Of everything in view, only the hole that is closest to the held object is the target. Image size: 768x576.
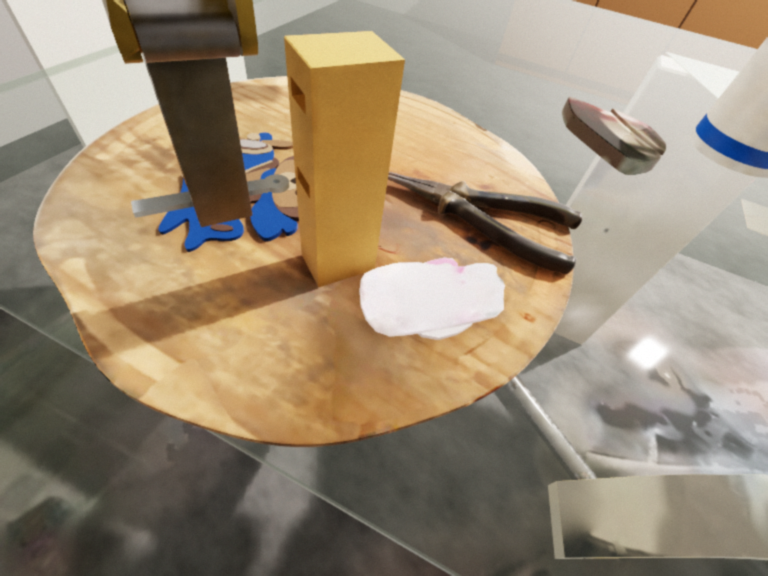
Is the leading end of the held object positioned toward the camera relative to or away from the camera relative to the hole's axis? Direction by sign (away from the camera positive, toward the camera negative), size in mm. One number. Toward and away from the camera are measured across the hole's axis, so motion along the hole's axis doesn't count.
-1.0
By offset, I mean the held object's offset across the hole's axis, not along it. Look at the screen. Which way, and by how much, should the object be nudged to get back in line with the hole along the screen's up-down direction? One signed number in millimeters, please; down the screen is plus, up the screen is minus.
+1.8 mm
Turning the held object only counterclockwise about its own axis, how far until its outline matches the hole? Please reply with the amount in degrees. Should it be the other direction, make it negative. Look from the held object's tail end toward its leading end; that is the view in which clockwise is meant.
-2
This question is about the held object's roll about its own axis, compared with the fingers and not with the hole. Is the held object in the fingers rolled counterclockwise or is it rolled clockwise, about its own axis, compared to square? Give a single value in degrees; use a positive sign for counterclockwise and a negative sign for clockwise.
2
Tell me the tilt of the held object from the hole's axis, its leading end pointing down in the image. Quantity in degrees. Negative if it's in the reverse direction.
1
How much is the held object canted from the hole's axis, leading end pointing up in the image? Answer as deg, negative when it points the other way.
-1
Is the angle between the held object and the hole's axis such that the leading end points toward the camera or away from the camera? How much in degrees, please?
Away, 1°
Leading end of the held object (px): (288, 181)
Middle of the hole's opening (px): (303, 182)
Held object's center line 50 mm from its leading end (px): (175, 201)
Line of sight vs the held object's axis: 77°
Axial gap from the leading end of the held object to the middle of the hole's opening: 7.3 mm
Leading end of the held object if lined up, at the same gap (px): (289, 185)
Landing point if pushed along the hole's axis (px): (303, 178)
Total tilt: 1°
